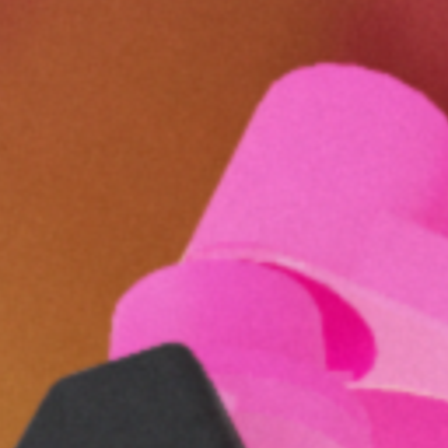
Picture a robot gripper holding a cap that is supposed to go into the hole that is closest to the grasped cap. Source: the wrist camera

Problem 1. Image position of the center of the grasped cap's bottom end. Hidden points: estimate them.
[216, 327]

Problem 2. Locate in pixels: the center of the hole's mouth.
[279, 325]

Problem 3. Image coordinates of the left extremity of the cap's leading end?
[114, 311]

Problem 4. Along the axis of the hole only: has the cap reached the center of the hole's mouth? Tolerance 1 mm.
no

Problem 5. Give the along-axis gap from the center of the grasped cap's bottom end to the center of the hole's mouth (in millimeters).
12.2

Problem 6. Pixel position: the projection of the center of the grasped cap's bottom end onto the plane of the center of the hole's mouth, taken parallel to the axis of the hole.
[256, 241]

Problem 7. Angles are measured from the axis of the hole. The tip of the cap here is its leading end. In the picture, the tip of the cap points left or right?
left

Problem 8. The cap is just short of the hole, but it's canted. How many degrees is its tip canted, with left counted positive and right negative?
+20.8°

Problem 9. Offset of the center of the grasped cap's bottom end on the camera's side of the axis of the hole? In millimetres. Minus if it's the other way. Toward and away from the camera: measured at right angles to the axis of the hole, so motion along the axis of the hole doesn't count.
13.8

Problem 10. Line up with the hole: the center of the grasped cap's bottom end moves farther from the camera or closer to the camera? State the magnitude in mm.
13.8 mm farther

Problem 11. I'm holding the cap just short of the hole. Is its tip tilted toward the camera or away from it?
Away from the camera.

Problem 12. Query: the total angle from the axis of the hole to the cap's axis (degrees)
22.8
